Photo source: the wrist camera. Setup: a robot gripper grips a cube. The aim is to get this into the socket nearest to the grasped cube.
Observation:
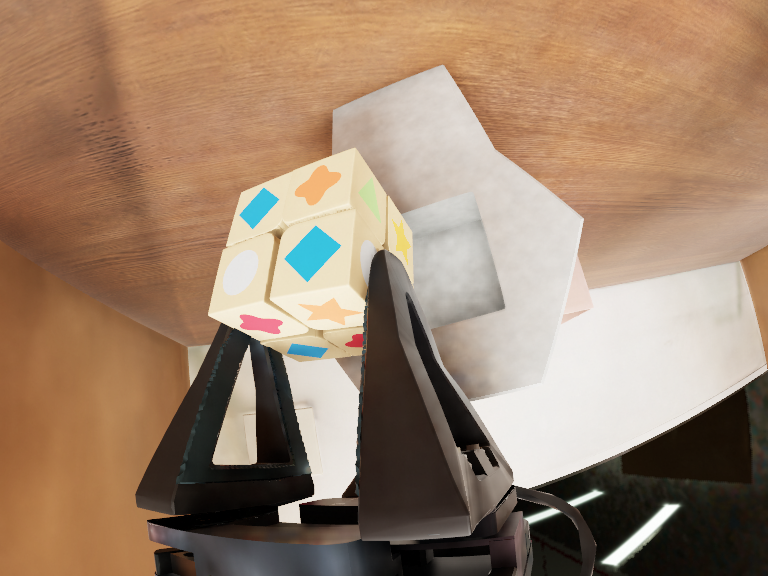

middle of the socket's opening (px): (428, 264)
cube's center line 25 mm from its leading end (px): (322, 267)
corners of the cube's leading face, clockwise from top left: (310, 257), (412, 231), (416, 348), (299, 362)
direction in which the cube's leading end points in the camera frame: [0.41, 0.43, 0.81]
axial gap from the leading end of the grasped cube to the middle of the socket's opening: 13.3 mm
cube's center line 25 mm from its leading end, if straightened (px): (322, 282)
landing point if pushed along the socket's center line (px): (370, 303)
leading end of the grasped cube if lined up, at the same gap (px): (418, 254)

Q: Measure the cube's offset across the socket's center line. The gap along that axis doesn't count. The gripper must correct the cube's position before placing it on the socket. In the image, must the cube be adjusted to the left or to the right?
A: To the right

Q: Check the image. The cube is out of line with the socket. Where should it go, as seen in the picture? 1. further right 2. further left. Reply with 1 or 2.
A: 1

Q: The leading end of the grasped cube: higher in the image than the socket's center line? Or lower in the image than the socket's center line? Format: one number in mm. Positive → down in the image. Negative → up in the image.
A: 14.1

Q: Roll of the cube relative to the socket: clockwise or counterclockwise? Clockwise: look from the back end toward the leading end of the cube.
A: clockwise

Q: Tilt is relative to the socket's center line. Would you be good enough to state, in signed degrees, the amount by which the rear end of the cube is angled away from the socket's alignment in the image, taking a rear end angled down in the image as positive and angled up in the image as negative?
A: -12.7°

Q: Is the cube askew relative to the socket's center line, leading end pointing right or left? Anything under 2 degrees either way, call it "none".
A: none

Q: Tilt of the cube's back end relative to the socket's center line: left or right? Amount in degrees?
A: 1.5 degrees left
